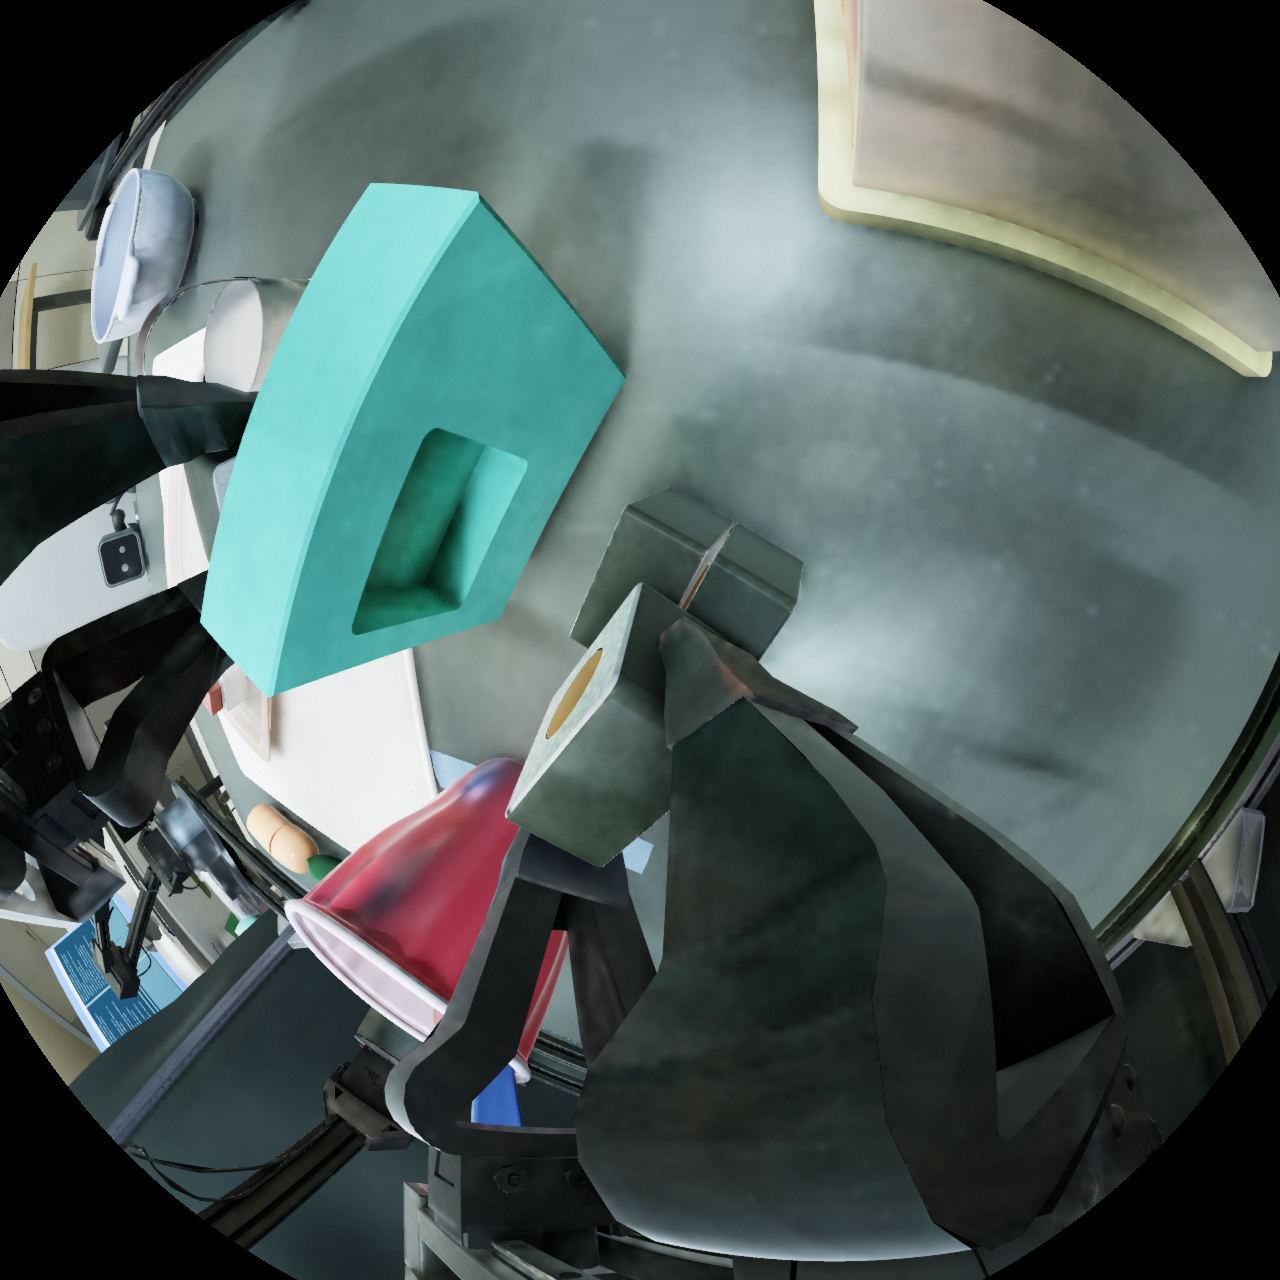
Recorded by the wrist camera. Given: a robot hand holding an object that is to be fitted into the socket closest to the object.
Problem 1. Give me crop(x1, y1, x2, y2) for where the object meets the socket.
crop(220, 330, 850, 960)
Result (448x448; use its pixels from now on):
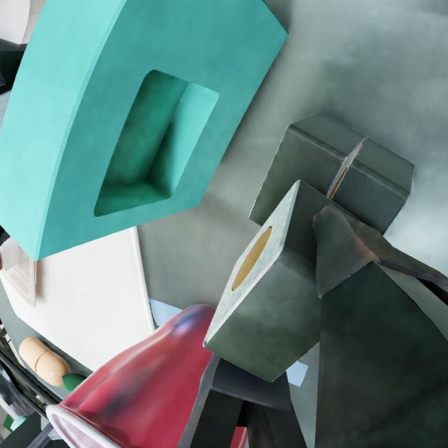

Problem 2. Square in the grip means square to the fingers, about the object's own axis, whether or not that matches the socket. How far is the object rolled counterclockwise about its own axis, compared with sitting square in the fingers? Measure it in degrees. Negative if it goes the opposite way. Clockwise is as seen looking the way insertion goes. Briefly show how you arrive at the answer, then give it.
Across its leading end, its midline runs from (217,298) to (289,202)
Square in the fingers, that would run from (218,297) to (288,203)
So it's rolled about 1° clockwise
Final answer: -1

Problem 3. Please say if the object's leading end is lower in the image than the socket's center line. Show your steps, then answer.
Leading end at (249,256), socket at (161,146)
Gap along the axis ≈ 37.8 mm
Pushed straight in, it lands at (137,181)
Its miss has a component of 42.7 px toward the bottom of the picture
Scale that way ≈ 3.6 px/mm
Offset = 42.7 / 3.6 = 11.9 mm
Final answer: Yes

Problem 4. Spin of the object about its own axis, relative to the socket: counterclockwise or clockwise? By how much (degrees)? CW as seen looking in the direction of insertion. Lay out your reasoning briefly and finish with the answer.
Across its leading end, its midline runs from (217,298) to (289,202)
Matched to the socket, that would run from (214,306) to (290,197)
So it's rolled about 12° counterclockwise
Final answer: 12 degrees counterclockwise

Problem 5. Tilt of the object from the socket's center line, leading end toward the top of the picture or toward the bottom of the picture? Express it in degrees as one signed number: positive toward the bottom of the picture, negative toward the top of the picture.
-1

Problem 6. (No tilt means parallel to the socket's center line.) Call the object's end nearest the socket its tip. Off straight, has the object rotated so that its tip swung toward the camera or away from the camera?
Toward the camera

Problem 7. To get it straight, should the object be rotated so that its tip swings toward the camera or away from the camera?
Away from the camera

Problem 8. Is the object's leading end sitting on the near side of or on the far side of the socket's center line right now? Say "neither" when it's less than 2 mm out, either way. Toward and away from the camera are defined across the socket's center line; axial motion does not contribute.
neither

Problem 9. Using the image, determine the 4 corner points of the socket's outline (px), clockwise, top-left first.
(149,67), (221,92), (171,198), (90,218)

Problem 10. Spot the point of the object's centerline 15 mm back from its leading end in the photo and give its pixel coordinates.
(298,287)

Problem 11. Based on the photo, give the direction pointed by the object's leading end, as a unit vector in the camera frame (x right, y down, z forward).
[-0.82, -0.55, -0.16]

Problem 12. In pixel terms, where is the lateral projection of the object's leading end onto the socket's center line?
(274,216)
